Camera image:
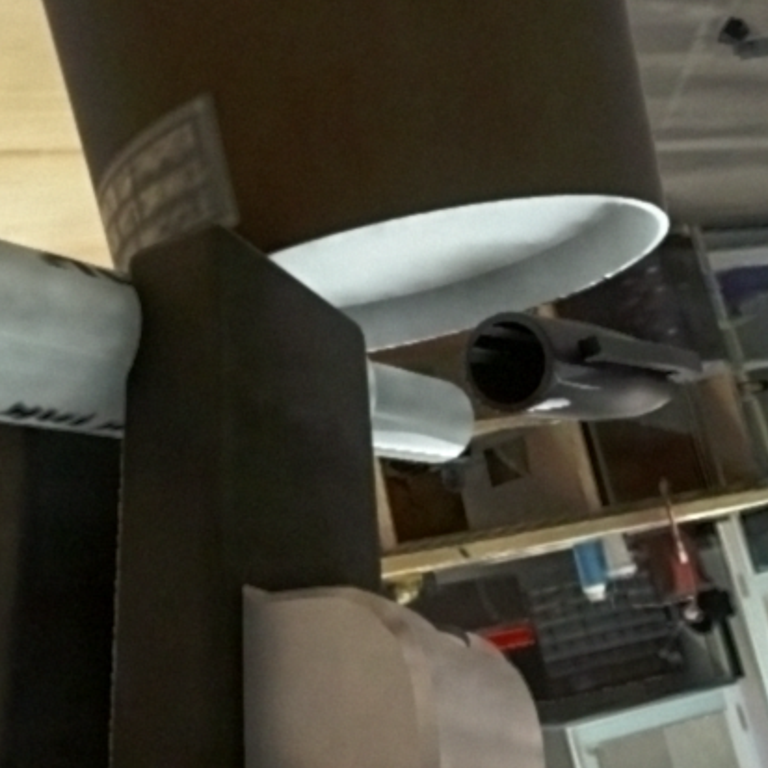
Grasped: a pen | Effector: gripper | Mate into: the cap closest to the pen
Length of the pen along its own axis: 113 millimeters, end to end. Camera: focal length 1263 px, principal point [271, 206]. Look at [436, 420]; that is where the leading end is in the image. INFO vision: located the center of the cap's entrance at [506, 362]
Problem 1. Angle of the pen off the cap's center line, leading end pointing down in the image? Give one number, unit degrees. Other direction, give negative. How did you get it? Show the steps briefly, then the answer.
Leading end at [436, 420]
50 mm back along its center line: [164, 366]
If it were straight, that would be at [109, 404]
The difference has a component of 43.7 px up in the image
At about 13.08 px/mm, that's 43.7 / 13.08 = 3.3 mm
Its rear end leans asin(3.3 / 50) = 4° that way, so its leading end points down in the image
Final answer: 4

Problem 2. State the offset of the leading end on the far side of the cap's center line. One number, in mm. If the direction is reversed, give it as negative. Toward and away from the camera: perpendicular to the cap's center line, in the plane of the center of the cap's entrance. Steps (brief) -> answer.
Leading end at [436, 420], cap at [506, 362]
Gap along the axis ≈ 20.7 mm
Pushed straight in, it lands at [523, 425]
Its miss has a component of 20.1 px closer to the camera
Scale that way ≈ 7.4 px/mm
Offset = 20.1 / 7.4 = 2.7 mm
Final answer: -2.7

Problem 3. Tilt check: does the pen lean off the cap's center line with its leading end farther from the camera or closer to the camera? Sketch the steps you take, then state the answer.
Leading end at [436, 420]
50 mm back along its center line: [164, 366]
If it were straight, that would be at [109, 404]
The difference has a component of 48.1 px closer to the camera
At about 9.35 px/mm, that's 48.1 / 9.35 = 5.1 mm
Its rear end leans asin(5.1 / 50) = 6° that way, so its leading end points farther from the camera
Final answer: Farther
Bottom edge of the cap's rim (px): [504, 404]
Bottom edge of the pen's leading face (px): [431, 462]
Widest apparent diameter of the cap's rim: 84 px
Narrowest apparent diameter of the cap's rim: 75 px
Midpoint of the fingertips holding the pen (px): [174, 331]
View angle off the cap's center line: 28°
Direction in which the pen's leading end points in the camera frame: [0.52, 0.22, 0.82]
